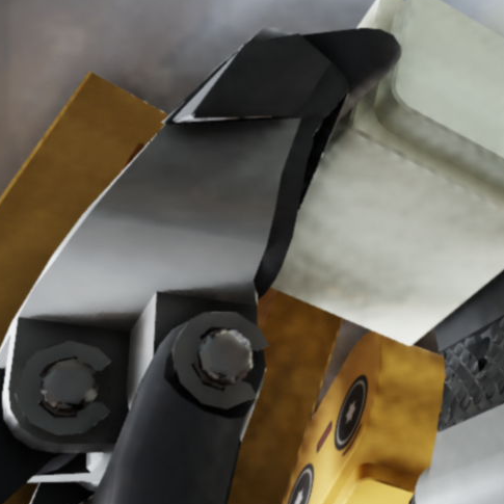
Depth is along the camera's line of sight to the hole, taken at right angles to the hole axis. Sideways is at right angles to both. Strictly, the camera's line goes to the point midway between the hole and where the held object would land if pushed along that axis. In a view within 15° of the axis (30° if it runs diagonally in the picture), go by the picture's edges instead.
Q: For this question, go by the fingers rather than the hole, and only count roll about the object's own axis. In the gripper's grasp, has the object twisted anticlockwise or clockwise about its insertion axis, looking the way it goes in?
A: Clockwise

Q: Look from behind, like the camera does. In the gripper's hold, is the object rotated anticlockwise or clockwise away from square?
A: It's rotated clockwise by 9 degrees.

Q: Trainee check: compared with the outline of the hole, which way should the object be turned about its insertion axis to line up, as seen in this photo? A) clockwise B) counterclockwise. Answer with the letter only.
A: A

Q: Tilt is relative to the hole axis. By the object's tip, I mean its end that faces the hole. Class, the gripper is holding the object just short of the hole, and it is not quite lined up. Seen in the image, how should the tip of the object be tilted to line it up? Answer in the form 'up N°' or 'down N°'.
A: up 5°

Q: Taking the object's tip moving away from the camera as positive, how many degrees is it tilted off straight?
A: -6°

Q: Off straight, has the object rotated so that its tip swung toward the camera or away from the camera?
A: Toward the camera

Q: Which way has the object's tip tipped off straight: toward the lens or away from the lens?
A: Toward the lens, by 6°.

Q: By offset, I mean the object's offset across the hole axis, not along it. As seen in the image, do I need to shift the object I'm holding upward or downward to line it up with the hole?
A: upward

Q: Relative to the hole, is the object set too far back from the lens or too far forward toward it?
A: Too far back from the lens, 13.2 mm.

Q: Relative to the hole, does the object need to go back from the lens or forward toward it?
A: Forward toward the lens, 13.2 mm.

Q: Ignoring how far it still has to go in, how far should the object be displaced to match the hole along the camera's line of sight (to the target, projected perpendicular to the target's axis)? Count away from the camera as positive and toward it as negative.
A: -13.2 mm
